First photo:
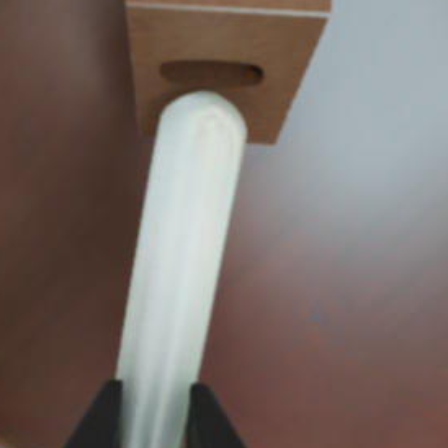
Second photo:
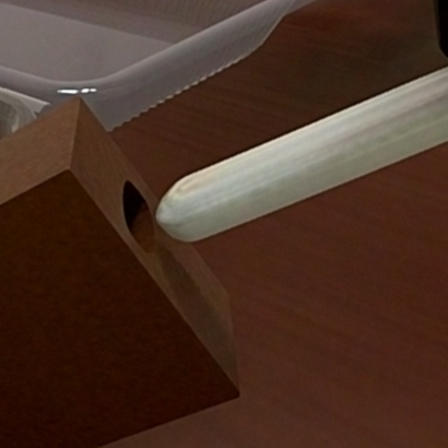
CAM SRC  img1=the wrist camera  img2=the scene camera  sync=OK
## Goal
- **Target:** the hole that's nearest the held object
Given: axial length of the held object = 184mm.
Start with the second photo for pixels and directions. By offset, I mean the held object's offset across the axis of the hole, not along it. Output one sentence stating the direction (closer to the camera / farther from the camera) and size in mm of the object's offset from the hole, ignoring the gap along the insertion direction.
The object is 1.3 mm farther from the camera.

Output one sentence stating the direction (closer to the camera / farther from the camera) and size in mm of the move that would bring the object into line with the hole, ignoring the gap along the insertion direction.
Move it 1.3 mm closer to the camera.

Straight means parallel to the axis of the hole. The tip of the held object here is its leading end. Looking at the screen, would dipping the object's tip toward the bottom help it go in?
Yes

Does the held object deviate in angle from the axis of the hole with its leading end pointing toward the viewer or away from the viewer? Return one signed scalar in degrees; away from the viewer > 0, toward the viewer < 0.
6

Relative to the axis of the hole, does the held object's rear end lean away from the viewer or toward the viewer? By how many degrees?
6° toward

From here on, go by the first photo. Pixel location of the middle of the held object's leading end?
(209, 95)

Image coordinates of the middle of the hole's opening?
(211, 74)

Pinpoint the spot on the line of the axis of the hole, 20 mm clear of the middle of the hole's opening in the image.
(204, 170)

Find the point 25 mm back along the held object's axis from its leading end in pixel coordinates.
(186, 213)

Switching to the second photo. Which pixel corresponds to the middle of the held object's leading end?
(160, 220)

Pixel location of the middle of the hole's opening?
(138, 216)

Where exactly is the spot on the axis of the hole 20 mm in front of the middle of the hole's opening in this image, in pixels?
(231, 172)

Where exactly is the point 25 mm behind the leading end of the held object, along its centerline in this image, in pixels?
(281, 170)

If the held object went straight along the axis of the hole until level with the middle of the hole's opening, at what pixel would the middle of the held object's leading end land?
(146, 227)

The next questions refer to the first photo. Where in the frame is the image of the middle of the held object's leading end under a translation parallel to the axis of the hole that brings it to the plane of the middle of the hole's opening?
(210, 80)
